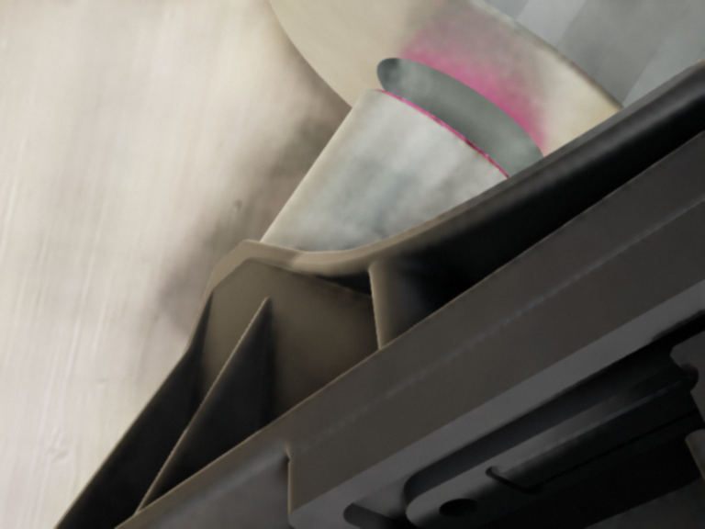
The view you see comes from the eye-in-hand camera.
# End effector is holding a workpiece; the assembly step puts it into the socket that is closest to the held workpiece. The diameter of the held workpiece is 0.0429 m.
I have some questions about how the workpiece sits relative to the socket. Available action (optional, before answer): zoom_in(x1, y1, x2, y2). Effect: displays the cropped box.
zoom_in(310, 20, 610, 320)
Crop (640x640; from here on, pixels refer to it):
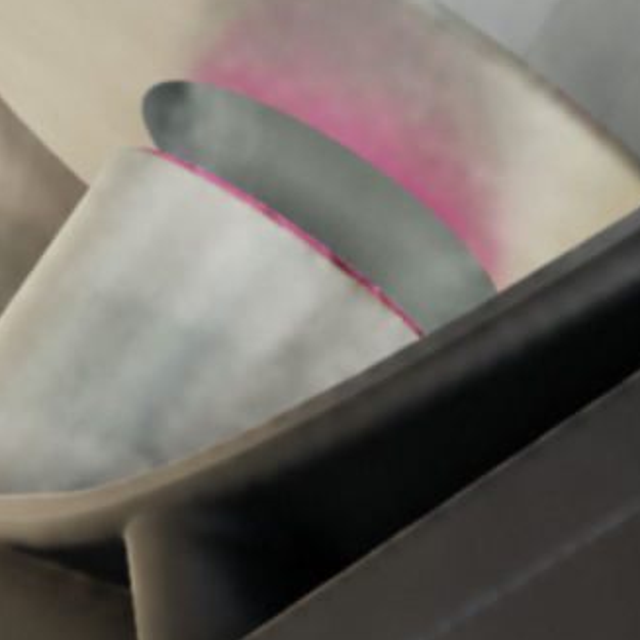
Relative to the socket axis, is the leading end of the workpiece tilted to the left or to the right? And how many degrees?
1 deg right
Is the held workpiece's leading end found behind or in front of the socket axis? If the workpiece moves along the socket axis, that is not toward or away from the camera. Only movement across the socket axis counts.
behind
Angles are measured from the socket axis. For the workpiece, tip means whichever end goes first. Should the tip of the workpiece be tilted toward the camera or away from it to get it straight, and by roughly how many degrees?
Away from the camera, 6°
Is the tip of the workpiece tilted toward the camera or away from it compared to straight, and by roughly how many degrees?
Toward the camera, 6°
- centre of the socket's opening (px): (316, 219)
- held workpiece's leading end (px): (286, 263)
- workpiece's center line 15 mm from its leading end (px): (204, 379)
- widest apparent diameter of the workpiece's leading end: 408 px
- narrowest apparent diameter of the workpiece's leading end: 69 px
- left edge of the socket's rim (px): (141, 102)
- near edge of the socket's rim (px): (360, 155)
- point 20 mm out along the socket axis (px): (210, 379)
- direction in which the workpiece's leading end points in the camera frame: [0.58, -0.81, -0.06]
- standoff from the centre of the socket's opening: 4.6 mm
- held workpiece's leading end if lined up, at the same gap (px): (292, 255)
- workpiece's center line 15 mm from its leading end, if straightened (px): (207, 380)
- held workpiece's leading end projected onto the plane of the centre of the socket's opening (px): (309, 228)
